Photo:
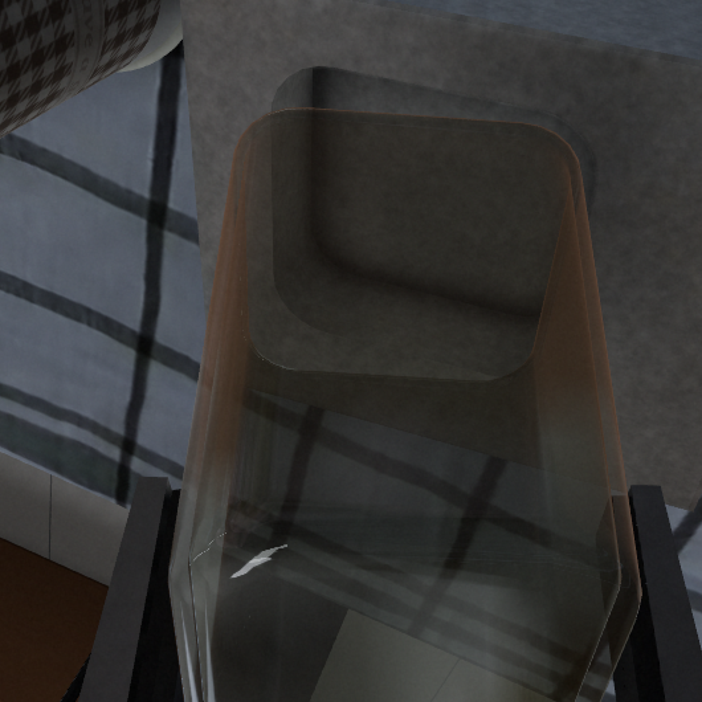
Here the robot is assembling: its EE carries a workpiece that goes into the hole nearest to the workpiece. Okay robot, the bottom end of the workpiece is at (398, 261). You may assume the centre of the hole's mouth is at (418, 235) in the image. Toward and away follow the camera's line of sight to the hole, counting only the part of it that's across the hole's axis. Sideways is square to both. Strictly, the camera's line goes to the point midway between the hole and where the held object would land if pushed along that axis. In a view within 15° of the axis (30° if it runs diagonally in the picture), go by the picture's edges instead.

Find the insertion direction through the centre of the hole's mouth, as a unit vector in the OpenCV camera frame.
[0.32, -0.63, 0.71]
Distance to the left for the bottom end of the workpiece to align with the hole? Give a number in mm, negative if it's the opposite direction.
-1.0
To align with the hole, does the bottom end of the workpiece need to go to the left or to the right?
right
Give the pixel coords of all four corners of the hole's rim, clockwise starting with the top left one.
(269, 54), (610, 124), (546, 390), (274, 318)
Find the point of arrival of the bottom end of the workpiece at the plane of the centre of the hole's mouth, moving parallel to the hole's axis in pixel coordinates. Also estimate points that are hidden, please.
(415, 230)
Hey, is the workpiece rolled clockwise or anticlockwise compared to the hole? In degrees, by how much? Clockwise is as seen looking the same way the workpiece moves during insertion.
0°
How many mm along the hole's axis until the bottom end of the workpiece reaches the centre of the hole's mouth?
11.6 mm
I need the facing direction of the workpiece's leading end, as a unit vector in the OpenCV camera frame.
[0.02, -0.68, 0.74]
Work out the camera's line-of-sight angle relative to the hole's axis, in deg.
37°
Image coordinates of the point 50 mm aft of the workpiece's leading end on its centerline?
(397, 446)
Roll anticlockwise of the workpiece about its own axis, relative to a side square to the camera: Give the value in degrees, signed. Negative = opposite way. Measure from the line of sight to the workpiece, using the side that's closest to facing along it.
-4
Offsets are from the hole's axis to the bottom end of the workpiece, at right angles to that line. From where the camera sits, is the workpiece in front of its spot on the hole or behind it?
in front
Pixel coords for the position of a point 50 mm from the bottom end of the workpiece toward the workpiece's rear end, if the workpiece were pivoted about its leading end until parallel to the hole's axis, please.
(305, 432)
